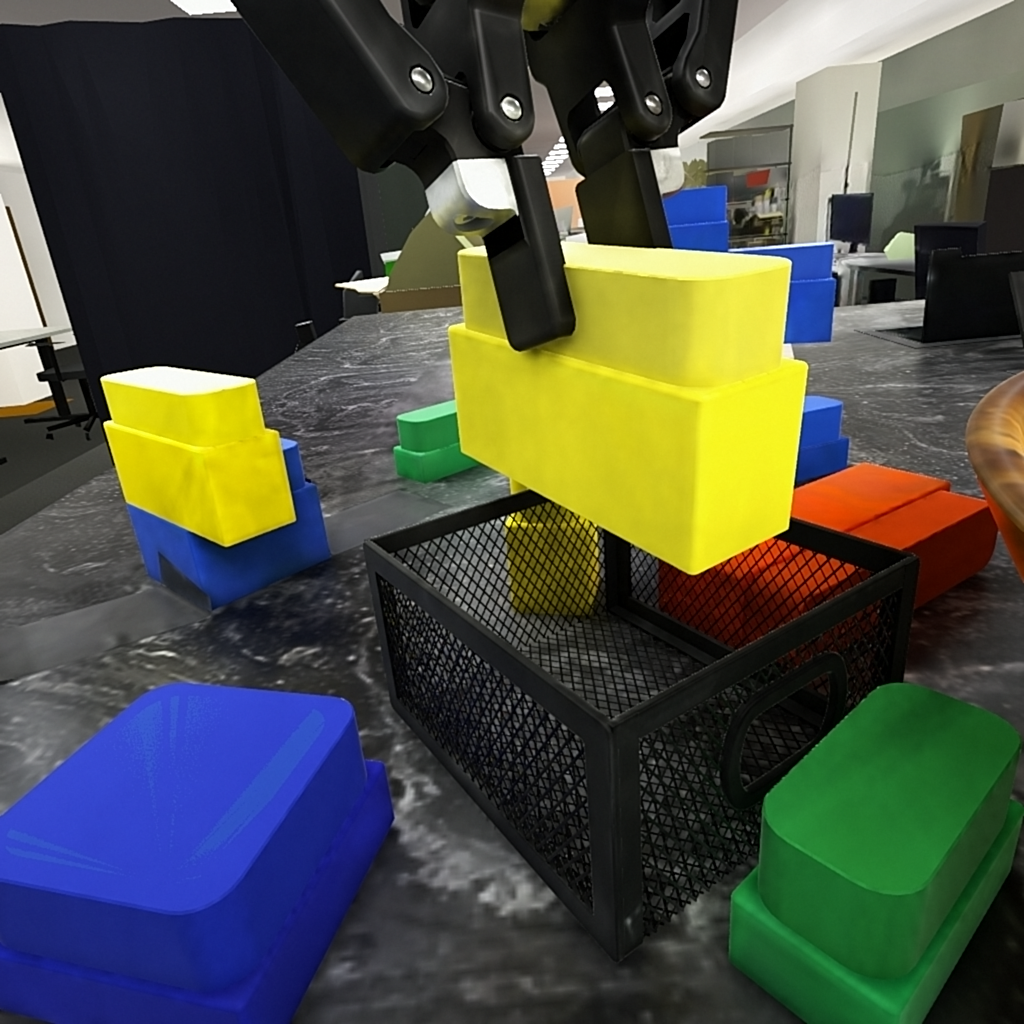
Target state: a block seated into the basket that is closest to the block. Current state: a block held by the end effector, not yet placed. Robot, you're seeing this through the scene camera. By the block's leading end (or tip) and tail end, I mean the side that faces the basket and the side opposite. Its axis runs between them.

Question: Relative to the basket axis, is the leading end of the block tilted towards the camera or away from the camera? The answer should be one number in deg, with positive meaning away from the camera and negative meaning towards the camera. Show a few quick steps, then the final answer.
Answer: If it were straight, the block would be seen about 70° from end-on
It's seen about 65° from end-on
Its tail end leans 70 - 65 = 5° towards the camera, so its leading end points away from the camera
Answer: 5
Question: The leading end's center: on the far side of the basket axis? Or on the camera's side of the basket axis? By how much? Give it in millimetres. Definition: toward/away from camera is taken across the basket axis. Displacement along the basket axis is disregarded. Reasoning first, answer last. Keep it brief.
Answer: Leading end at (600, 484), basket at (613, 548)
Gap along the axis ≈ 16.6 mm
Pushed straight in, it lands at (602, 540)
Its miss has a component of 8.1 px away from the camera
Scale that way ≈ 1.56 px/mm
Offset = 8.1 / 1.56 = 5.2 mm
Answer: 5.2 mm to the far side
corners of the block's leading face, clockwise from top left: (459, 451), (542, 426), (791, 528), (692, 577)
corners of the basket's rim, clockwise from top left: (369, 540), (614, 463), (910, 558), (611, 723)
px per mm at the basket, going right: 3.8
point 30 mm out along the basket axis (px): (609, 440)
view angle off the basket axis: 65 deg
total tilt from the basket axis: 5 deg
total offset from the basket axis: 5.9 mm
